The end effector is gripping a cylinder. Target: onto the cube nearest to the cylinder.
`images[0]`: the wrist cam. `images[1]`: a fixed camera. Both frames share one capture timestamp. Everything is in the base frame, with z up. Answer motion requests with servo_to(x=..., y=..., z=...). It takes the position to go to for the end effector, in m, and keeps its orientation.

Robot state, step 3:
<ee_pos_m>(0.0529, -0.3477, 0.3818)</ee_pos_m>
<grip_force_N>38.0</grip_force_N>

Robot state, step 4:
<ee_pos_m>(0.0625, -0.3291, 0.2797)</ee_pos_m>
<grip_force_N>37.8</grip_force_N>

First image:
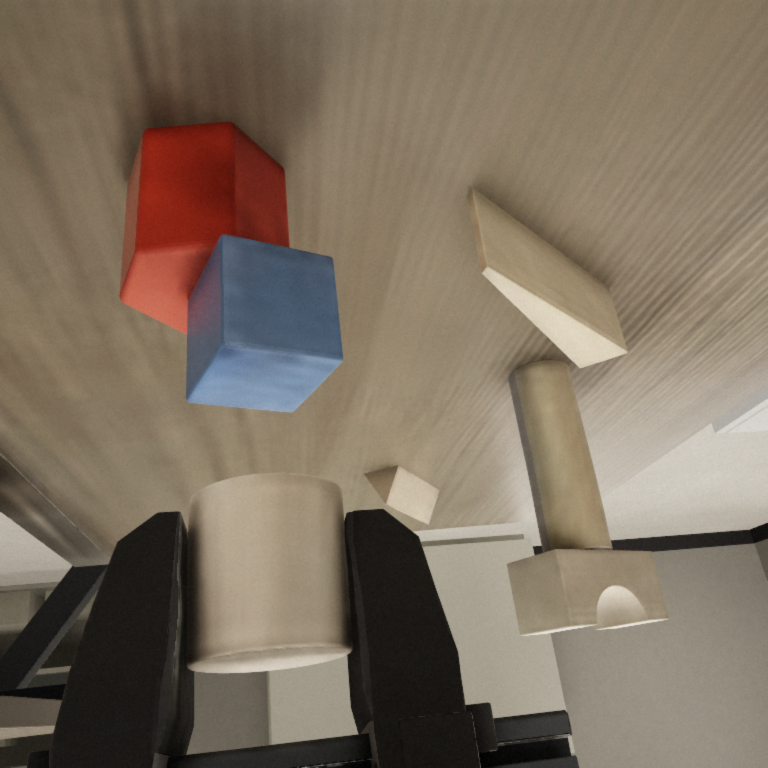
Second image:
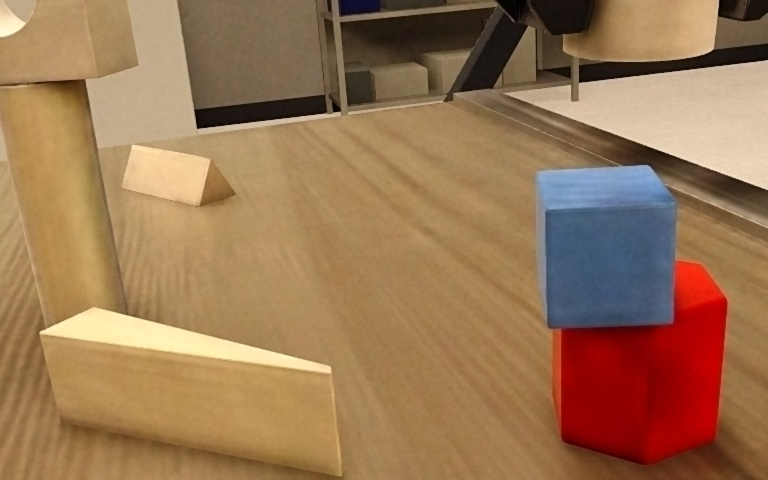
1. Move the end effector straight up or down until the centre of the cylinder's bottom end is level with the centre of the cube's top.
servo_to(x=0.0625, y=-0.3291, z=0.2480)

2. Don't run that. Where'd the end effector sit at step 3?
(0.0529, -0.3477, 0.3818)
